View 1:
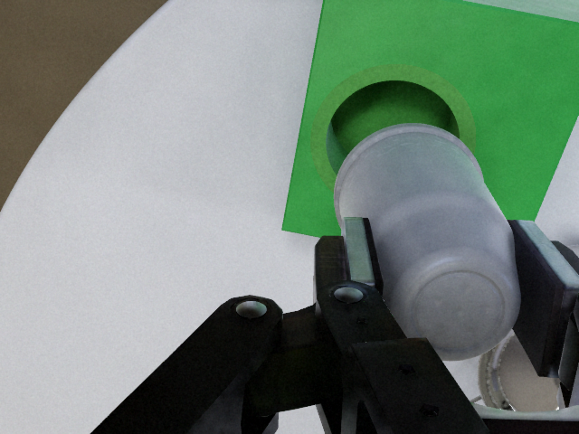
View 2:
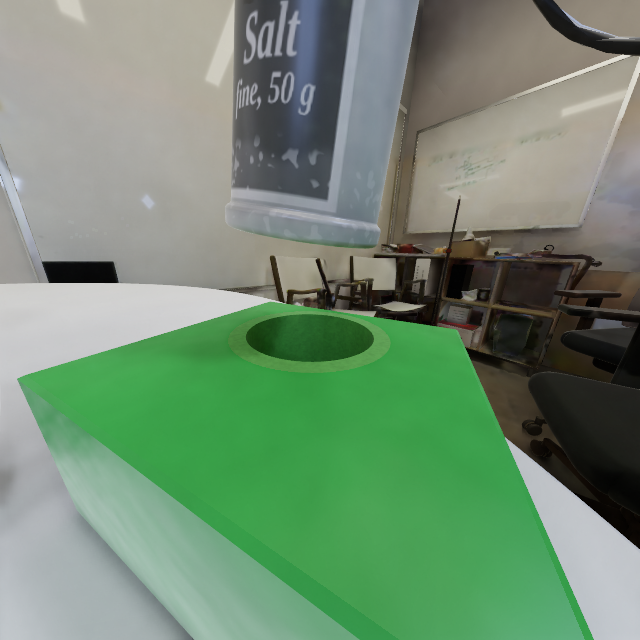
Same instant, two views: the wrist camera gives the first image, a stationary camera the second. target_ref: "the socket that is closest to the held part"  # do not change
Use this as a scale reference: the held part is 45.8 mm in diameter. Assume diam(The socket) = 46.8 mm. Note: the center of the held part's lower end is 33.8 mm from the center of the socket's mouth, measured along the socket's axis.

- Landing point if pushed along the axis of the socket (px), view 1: [402, 148]
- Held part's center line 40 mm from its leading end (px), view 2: [323, 57]
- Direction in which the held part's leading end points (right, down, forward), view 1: [0.01, -0.38, 0.92]
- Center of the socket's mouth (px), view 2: [310, 331]
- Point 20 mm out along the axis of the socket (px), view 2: [311, 278]
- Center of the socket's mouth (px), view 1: [391, 144]
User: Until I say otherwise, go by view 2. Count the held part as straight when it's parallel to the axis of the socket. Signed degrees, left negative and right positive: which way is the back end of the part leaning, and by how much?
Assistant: +6°
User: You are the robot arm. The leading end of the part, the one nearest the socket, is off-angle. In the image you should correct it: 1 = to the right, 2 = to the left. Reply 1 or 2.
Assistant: 1
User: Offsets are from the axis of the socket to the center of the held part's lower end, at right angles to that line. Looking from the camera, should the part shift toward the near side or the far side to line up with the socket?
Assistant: Far side
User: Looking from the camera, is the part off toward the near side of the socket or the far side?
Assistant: Near side
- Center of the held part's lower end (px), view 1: [406, 193]
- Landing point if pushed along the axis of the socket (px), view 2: [303, 334]
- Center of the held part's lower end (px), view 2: [304, 235]
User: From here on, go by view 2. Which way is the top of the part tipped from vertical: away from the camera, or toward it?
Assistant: toward
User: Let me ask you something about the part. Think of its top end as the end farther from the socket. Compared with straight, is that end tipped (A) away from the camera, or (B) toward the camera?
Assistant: B
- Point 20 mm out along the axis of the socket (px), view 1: [393, 169]
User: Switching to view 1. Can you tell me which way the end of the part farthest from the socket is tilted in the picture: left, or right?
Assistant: Right
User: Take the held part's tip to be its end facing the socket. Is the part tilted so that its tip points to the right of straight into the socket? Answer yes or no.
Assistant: no
